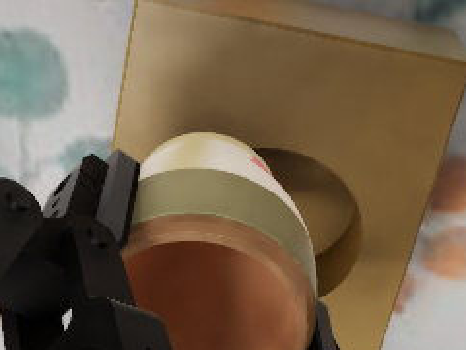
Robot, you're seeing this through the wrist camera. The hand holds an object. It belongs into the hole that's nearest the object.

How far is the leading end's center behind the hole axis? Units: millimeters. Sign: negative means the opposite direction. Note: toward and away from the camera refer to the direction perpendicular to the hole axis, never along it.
-13
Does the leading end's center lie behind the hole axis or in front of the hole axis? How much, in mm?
in front, 13 mm
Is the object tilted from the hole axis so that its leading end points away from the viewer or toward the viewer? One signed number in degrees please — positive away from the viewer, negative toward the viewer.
-2
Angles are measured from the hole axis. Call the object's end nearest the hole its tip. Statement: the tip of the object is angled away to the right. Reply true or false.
false
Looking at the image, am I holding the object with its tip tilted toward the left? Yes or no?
Yes
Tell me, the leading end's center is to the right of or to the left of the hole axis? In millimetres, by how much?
left, 20 mm
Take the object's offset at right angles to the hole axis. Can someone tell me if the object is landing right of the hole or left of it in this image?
It's landing left of it.
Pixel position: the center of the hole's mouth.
[268, 231]
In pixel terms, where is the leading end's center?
[205, 192]
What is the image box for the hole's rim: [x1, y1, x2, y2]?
[176, 147, 362, 309]
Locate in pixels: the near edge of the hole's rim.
[279, 148]
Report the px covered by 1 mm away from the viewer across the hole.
2.9
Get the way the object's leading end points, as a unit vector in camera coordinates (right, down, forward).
[0.07, -0.38, 0.92]
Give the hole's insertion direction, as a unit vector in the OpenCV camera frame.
[0.12, -0.34, 0.93]
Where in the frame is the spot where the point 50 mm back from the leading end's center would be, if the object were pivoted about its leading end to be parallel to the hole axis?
[184, 300]
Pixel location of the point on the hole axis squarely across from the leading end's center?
[267, 241]
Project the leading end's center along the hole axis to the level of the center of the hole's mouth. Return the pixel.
[207, 183]
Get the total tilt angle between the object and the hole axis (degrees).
4°
